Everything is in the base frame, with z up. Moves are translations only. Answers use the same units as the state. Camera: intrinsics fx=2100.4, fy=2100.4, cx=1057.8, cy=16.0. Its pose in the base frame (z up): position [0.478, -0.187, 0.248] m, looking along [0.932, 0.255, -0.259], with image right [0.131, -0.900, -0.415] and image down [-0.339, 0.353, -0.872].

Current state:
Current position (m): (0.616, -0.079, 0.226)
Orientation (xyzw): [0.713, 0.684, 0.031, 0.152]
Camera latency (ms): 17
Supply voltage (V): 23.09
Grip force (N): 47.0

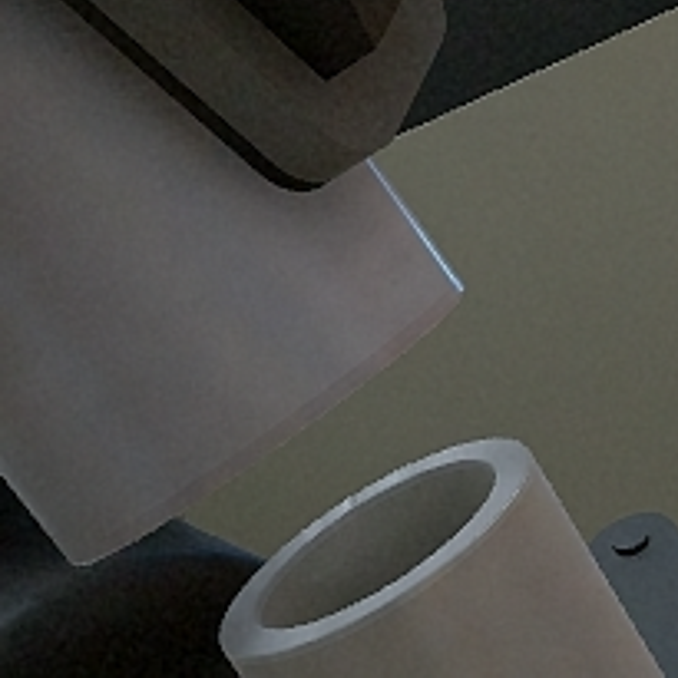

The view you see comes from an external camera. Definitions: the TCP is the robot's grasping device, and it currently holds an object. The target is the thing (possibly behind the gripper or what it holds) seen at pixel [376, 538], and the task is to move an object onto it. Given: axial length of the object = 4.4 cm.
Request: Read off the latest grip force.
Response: 47.0 N
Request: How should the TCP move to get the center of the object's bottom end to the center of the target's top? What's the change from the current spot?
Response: (0.003, 0.000, -0.013)
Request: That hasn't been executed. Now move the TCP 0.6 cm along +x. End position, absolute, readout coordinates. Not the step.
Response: (0.622, -0.079, 0.226)
